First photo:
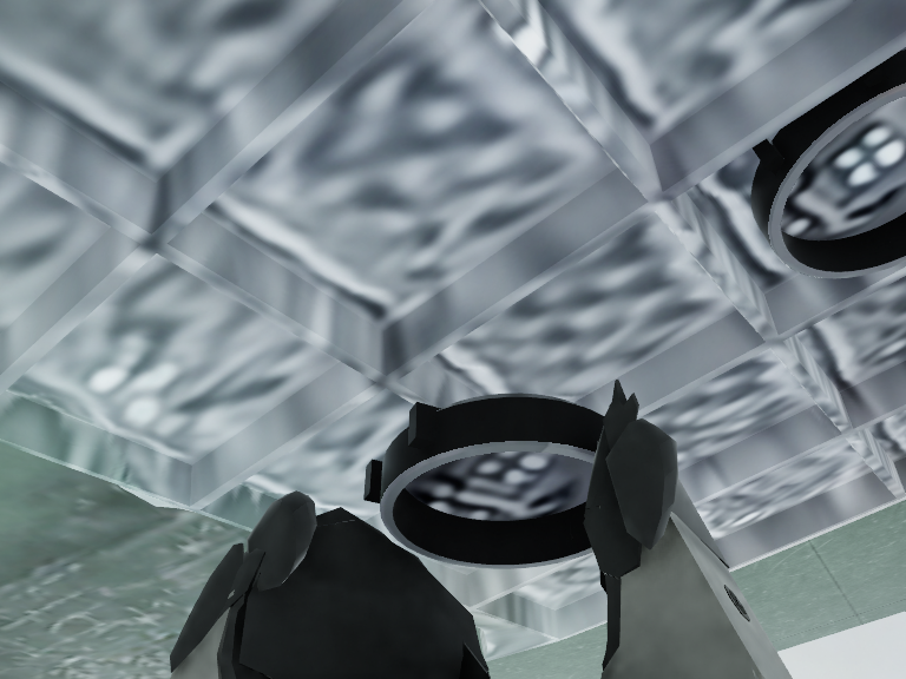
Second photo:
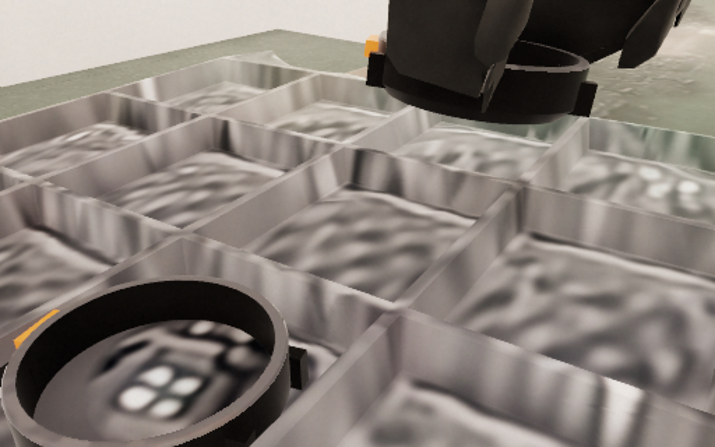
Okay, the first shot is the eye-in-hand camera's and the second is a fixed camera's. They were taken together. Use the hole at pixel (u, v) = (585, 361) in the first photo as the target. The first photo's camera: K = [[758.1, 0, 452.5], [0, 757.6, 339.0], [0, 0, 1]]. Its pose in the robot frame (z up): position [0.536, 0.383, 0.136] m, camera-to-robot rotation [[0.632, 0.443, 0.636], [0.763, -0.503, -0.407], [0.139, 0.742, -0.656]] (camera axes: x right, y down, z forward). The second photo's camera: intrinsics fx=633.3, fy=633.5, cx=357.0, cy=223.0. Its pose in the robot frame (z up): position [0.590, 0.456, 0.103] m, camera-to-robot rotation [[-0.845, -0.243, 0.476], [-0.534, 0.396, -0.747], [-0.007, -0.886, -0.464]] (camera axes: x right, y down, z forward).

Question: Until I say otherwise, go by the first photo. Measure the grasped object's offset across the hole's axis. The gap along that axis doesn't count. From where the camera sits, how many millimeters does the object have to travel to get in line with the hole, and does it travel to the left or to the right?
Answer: 20.7 mm, to the right

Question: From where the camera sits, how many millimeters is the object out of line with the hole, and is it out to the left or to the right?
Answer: 20.7 mm, to the left

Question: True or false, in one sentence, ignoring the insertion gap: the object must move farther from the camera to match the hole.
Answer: True, it must move farther from the camera.

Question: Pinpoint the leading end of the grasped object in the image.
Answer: [507, 457]

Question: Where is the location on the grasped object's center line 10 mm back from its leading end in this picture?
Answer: [510, 504]

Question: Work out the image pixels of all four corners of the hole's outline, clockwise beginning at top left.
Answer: [395, 381], [656, 209], [766, 341], [535, 465]

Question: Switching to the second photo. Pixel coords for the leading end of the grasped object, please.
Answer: [472, 98]

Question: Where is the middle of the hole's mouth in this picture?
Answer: [363, 207]

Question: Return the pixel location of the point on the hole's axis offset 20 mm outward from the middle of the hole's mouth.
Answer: [363, 132]

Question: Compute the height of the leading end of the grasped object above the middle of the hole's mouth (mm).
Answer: 28.4 mm

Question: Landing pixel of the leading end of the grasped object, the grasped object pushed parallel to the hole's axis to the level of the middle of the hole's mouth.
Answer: [464, 208]

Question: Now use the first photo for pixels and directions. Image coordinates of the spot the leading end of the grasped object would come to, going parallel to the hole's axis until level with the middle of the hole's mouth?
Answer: [482, 345]
